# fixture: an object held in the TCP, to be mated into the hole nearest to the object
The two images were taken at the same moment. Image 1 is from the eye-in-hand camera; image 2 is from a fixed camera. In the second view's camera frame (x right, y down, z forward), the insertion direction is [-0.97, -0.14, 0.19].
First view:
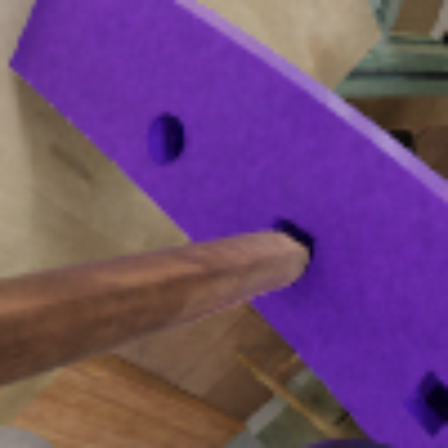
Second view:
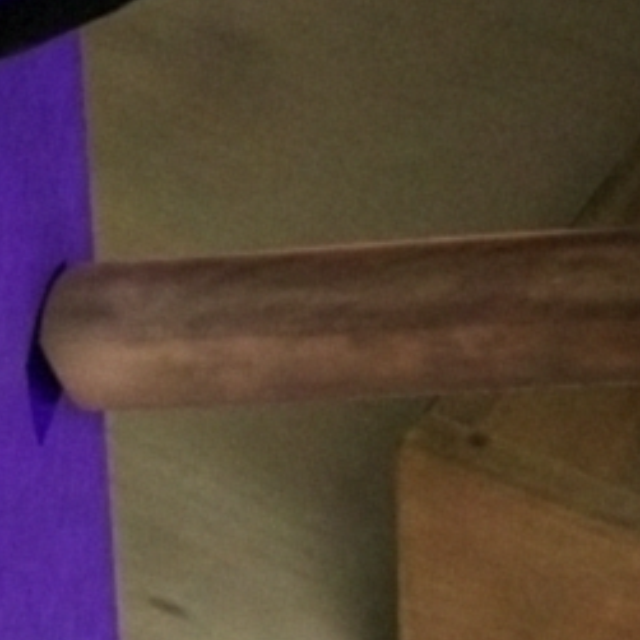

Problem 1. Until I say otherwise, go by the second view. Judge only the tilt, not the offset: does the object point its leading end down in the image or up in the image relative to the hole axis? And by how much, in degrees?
Down, 9°

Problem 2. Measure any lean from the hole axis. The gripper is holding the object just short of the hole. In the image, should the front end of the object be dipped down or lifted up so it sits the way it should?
up

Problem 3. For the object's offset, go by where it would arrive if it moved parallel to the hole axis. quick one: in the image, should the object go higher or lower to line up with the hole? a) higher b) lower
b

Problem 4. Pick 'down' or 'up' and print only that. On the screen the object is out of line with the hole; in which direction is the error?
up

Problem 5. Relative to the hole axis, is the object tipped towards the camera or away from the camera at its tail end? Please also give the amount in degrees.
Towards, 16°
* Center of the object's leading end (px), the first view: (283, 257)
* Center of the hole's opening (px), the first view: (286, 251)
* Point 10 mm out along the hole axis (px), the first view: (264, 249)
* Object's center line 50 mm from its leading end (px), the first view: (211, 273)
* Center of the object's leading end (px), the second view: (69, 337)
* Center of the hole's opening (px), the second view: (49, 353)
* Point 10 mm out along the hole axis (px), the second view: (142, 365)
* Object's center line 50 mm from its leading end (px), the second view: (509, 319)
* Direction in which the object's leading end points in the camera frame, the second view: [-0.89, 0.02, 0.45]
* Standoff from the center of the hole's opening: 2.0 mm
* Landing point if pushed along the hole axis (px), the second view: (51, 335)
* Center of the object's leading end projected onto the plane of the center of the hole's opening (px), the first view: (287, 257)
